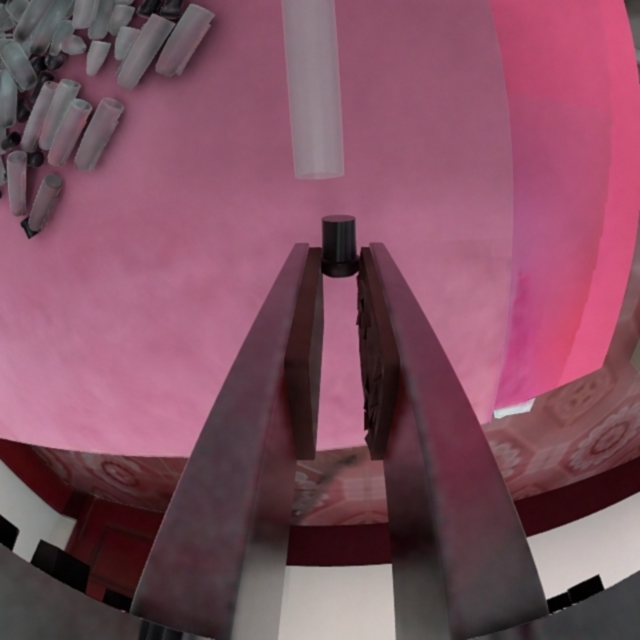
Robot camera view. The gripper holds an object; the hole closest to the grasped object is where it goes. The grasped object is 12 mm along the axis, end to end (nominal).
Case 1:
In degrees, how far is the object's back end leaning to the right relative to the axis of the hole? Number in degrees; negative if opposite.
-1

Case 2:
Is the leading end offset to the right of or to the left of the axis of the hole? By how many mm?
3 mm right

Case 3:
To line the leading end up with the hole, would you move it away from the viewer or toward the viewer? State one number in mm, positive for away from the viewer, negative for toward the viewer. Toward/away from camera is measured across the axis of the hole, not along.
0

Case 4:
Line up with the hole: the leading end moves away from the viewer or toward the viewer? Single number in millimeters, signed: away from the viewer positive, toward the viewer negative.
0

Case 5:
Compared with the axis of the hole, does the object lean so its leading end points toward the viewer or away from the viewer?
Away
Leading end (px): [338, 218]
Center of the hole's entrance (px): [319, 175]
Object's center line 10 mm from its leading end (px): [339, 263]
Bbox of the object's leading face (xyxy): [321, 214, 355, 221]

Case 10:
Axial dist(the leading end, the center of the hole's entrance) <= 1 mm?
No
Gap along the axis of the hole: 9 mm
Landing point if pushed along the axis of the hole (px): [336, 174]
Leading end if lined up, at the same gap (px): [322, 218]
